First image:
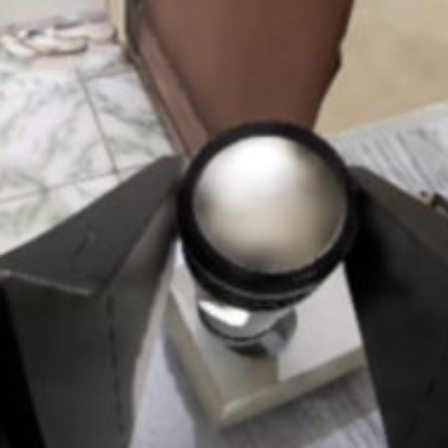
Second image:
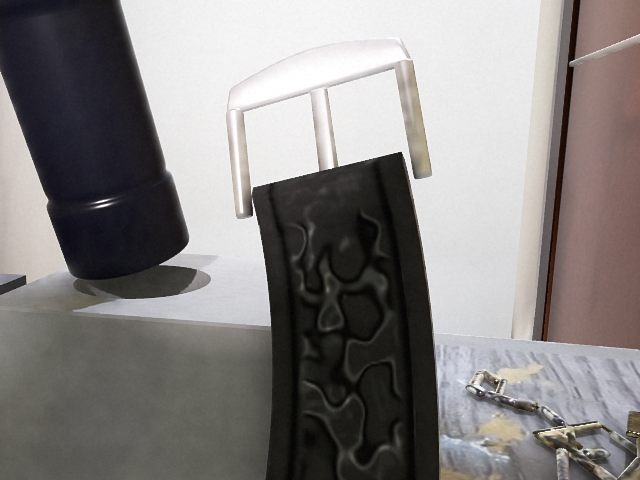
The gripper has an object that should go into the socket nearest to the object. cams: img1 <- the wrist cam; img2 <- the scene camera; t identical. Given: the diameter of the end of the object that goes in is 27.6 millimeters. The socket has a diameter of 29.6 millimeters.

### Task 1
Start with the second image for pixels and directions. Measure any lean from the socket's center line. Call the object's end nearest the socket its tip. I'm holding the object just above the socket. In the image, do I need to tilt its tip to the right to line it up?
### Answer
No
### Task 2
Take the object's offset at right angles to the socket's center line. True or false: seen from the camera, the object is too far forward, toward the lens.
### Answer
False
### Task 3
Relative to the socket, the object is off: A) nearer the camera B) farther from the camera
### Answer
B
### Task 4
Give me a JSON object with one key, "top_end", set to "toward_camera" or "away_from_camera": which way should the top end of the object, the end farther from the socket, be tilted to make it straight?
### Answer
{"top_end": "away_from_camera"}
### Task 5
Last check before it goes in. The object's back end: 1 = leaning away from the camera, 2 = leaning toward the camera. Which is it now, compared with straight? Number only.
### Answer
2
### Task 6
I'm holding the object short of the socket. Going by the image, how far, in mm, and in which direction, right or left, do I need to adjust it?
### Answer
3 mm, right
